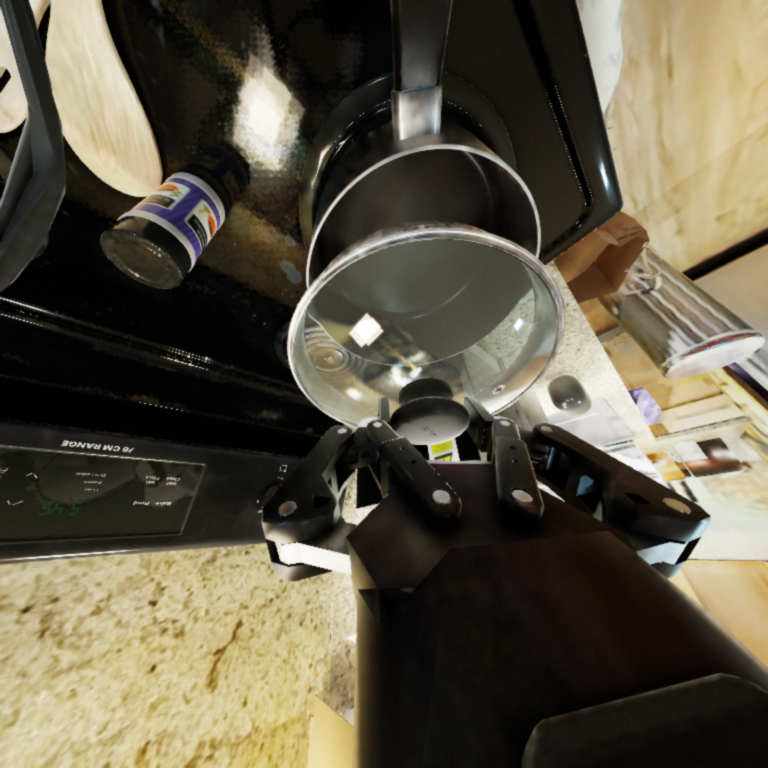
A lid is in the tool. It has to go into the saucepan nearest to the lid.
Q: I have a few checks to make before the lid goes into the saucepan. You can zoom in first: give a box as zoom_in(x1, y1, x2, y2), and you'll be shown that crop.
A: zoom_in(250, 40, 720, 510)
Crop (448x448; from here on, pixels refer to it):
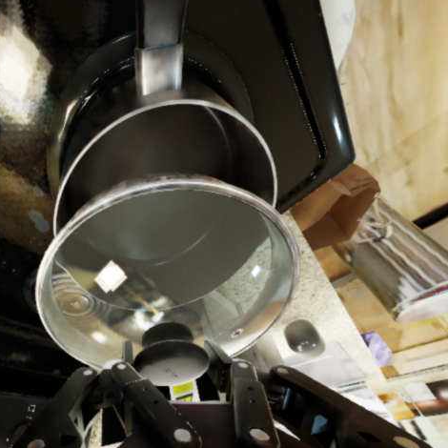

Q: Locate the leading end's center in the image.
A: (157, 295)

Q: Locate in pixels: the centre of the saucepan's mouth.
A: (160, 246)

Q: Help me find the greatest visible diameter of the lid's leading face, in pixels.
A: 224

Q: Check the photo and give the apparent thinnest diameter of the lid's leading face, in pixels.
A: 178

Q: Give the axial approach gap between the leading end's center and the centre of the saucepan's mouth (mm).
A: 45.7

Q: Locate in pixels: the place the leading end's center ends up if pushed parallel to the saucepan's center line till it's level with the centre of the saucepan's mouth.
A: (151, 262)

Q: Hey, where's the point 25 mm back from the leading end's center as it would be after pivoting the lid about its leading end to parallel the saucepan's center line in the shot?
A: (161, 316)

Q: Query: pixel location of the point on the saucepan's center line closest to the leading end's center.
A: (168, 279)

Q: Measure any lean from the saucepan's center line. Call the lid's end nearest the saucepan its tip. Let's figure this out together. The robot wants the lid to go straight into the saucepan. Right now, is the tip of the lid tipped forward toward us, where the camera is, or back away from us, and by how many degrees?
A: Back away from us, 8.5 degrees.

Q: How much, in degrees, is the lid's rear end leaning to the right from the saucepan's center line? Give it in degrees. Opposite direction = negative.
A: -0.7

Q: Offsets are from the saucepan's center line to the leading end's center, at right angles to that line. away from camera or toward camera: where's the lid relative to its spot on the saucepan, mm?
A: away from camera, 17.5 mm

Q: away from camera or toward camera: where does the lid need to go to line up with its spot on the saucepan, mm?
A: toward camera, 17.5 mm
